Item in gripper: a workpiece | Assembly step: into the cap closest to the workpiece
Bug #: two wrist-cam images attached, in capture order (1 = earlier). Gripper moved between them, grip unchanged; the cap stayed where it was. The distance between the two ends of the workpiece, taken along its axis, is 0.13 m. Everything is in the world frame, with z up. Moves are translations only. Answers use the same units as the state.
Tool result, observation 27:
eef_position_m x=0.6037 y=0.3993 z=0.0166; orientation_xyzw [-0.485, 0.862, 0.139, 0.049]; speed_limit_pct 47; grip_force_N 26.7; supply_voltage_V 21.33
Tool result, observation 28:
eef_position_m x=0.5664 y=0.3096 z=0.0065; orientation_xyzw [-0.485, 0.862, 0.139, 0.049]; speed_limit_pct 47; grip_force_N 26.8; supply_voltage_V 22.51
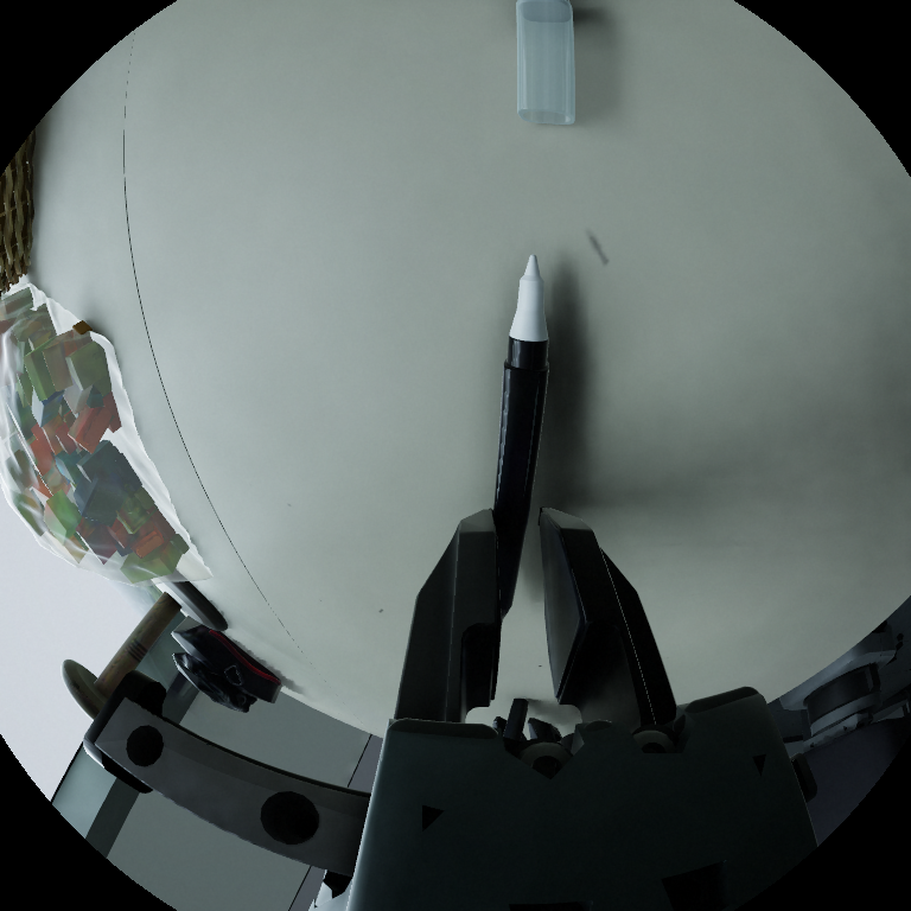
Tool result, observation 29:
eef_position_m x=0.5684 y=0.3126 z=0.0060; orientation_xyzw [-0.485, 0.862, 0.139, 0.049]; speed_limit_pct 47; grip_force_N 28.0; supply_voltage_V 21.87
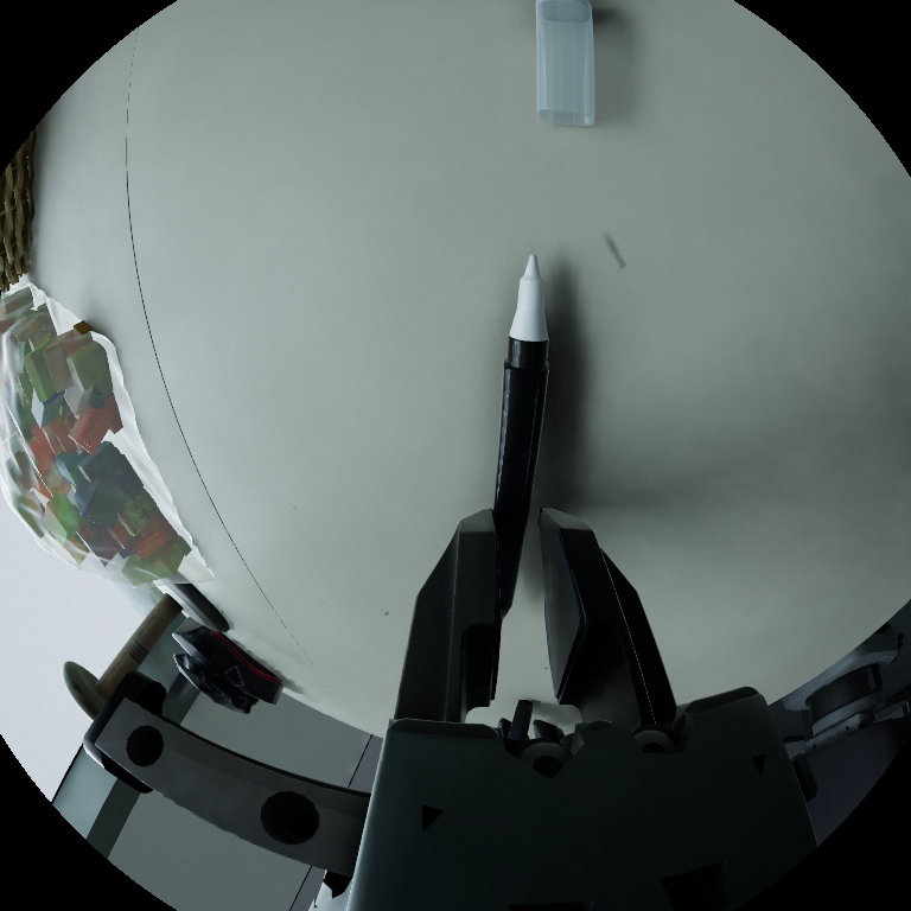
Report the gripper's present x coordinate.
0.5684

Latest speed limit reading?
47%

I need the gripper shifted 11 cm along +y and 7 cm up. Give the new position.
x=0.5684 y=0.4226 z=0.0760
